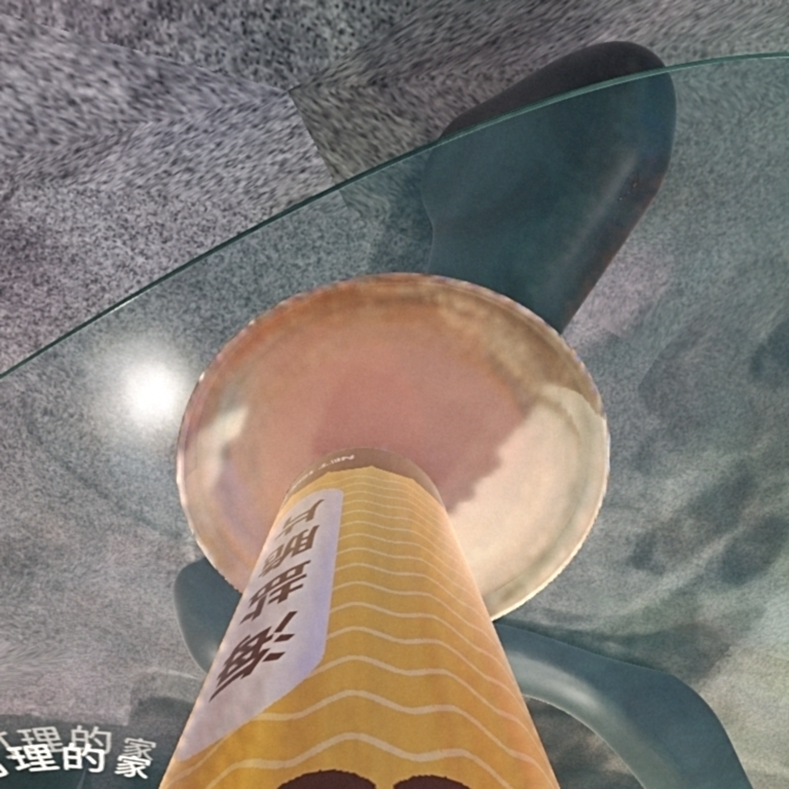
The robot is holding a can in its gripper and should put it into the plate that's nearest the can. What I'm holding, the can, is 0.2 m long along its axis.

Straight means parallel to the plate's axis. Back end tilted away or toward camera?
toward
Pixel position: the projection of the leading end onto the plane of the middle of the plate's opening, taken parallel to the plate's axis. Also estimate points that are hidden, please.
[363, 478]
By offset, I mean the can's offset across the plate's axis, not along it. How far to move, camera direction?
5 mm away from the camera.
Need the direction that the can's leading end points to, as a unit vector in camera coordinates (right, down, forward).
[-0.05, -0.13, 0.99]
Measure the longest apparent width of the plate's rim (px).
422 px
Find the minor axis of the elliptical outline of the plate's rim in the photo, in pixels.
356 px
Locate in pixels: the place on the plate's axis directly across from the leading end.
[400, 536]
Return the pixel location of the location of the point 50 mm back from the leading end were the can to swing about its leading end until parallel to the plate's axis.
[362, 623]
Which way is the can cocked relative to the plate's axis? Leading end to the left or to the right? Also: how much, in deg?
Left, 1 degree
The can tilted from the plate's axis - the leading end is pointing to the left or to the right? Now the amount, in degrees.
Left, 1 degree
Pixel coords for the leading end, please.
[363, 529]
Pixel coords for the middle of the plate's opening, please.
[396, 485]
